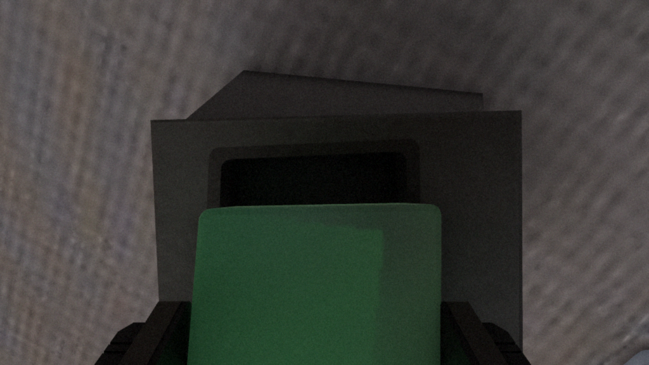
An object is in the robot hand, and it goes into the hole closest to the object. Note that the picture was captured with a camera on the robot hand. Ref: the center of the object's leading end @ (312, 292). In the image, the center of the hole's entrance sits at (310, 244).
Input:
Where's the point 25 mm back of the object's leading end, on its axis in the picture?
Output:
(313, 307)

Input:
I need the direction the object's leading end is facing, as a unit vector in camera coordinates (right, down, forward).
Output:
[-0.02, 0.02, 1.00]

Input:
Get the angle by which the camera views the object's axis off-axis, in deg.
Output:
8

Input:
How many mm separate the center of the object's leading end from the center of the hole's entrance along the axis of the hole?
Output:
Can't tell exactly when looking along the axis: about 0 to 15 mm. A look from the side would help.

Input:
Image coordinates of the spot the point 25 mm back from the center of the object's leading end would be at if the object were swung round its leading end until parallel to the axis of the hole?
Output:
(313, 316)

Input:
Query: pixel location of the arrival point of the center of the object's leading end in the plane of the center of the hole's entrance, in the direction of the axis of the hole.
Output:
(312, 290)

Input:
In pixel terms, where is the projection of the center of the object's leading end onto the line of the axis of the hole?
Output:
(310, 246)

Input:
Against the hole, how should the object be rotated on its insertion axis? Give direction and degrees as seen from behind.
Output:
Anticlockwise 2°

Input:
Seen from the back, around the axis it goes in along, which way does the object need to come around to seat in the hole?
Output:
Counterclockwise

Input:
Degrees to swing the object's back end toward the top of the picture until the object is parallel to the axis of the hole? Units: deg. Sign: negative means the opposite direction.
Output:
-5

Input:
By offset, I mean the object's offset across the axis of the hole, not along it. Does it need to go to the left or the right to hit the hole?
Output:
left

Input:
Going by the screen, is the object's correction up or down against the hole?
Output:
The correction is up on the screen.
